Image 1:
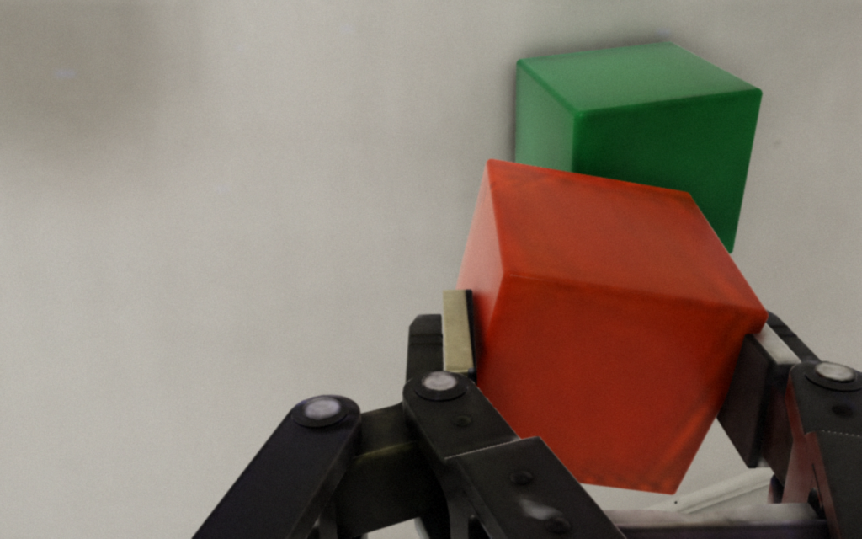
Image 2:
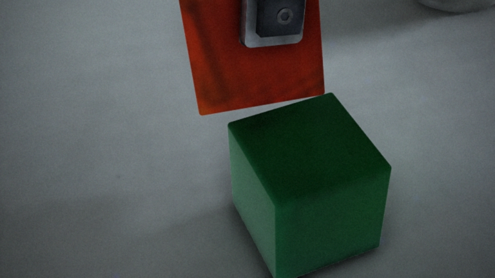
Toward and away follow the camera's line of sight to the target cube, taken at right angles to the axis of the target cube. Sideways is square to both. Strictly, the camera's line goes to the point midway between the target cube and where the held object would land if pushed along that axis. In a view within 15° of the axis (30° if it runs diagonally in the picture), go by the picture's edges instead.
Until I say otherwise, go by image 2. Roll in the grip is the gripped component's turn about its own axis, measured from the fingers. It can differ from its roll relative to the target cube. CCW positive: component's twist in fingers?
-12.1°

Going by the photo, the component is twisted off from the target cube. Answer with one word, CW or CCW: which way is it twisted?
CW

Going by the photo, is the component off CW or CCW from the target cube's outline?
It's off 13.4° CW.

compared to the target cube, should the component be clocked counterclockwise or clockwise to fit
counterclockwise

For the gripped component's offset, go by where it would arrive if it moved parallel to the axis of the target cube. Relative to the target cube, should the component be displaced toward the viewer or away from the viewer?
Toward the viewer

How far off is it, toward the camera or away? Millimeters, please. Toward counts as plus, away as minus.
-25.9 mm

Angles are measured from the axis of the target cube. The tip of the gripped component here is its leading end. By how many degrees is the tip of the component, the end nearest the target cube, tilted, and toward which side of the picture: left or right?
5.1° to the right

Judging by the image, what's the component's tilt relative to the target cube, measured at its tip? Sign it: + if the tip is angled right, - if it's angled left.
5.1°

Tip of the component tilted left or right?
Right

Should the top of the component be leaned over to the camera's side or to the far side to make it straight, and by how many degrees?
To the camera's side, 10.6 degrees.

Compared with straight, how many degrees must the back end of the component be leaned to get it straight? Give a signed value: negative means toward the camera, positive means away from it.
-10.6°

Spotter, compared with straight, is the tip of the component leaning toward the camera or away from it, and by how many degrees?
Toward the camera, 10.6°

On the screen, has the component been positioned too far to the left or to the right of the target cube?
It has been positioned too far to the left.

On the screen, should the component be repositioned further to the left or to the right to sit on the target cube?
It should be repositioned further to the right.
